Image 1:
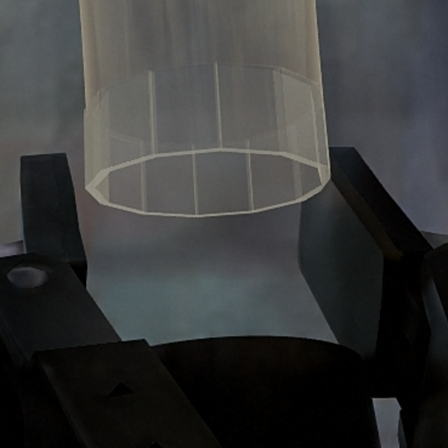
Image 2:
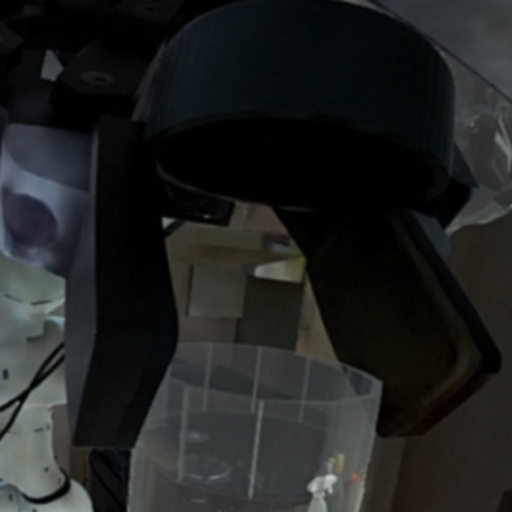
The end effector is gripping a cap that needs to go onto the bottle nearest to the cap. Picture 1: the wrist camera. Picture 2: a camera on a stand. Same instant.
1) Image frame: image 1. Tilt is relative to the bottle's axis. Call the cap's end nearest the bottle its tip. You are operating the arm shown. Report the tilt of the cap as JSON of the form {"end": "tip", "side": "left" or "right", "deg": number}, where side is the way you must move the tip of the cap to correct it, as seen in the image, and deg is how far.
{"end": "tip", "side": "right", "deg": 3.2}
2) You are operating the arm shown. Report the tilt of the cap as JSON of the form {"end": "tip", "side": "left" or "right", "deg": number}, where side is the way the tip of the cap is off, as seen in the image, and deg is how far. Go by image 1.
{"end": "tip", "side": "left", "deg": 3.2}
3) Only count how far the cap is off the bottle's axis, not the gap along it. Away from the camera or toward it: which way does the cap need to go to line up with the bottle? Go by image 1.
toward
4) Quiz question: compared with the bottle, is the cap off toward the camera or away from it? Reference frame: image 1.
Away from it
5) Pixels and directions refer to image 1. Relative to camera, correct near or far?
Near
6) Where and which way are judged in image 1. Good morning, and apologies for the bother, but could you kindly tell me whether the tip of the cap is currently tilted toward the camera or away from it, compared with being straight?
Away
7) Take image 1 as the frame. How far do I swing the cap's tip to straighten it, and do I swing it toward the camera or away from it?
7.7°, toward the camera
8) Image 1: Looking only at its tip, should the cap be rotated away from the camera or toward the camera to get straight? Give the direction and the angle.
Toward the camera, 7.7°
